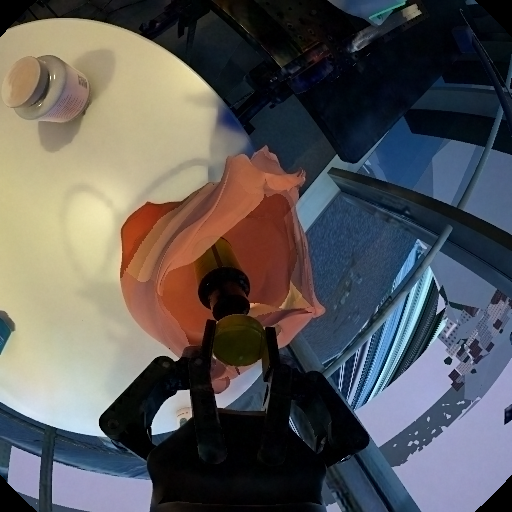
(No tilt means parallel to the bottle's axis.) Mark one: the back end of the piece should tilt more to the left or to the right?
right
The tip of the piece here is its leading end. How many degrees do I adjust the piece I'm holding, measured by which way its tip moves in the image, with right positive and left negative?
-13°
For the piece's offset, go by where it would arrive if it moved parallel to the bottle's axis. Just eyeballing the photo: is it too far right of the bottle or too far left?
It's too far left.
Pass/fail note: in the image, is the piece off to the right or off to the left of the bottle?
Off to the left
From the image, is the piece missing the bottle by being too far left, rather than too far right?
Yes
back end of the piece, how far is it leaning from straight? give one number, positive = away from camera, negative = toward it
-10°
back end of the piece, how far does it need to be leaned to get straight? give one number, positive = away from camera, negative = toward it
+10°
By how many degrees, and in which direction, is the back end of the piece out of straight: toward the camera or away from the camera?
10°, toward the camera
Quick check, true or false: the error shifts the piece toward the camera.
False
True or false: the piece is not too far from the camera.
False
